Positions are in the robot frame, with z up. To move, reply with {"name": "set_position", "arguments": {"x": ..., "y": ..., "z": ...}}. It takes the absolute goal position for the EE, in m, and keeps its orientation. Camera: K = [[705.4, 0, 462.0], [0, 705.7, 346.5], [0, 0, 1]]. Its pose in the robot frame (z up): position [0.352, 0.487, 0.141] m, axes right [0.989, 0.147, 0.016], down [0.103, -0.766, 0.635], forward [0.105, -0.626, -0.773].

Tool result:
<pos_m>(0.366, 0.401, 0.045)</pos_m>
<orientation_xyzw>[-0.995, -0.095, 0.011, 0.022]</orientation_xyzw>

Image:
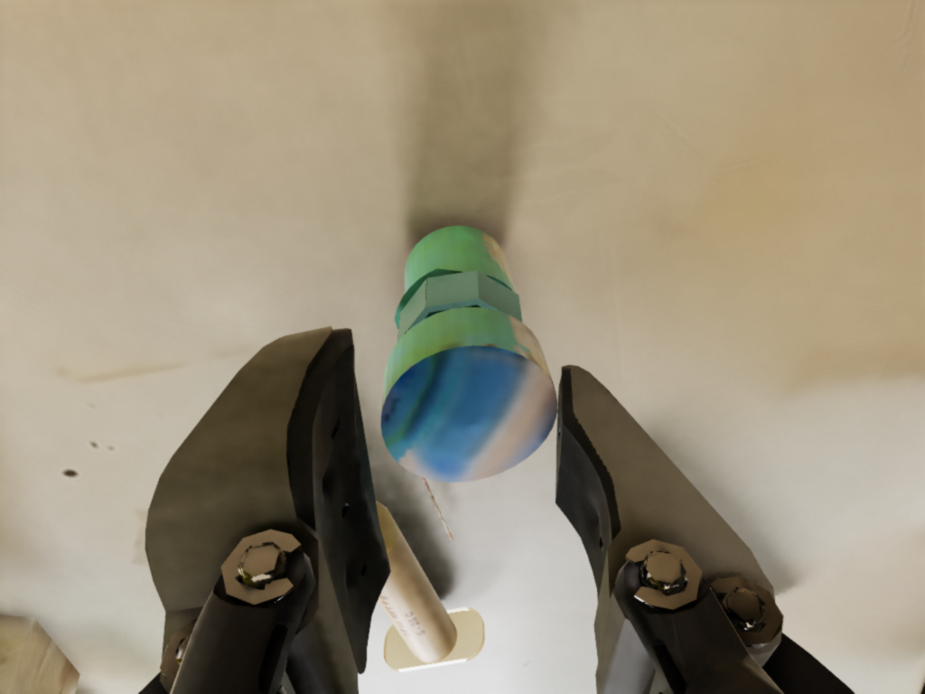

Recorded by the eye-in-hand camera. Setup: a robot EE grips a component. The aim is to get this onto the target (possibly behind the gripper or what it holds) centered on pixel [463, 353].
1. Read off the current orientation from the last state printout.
[-0.995, -0.095, 0.011, 0.022]

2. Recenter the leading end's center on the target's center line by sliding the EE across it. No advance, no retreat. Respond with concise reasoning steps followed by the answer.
Now at (0.366, 0.401, 0.045)
Move by (0.001, -0.004, 0.000)
x: 0.366 + 0.001 = 0.367
y: 0.401 - 0.004 = 0.397
z: 0.045 + 0.000 = 0.045
Final answer: {"name": "set_position", "arguments": {"x": 0.367, "y": 0.397, "z": 0.045}}
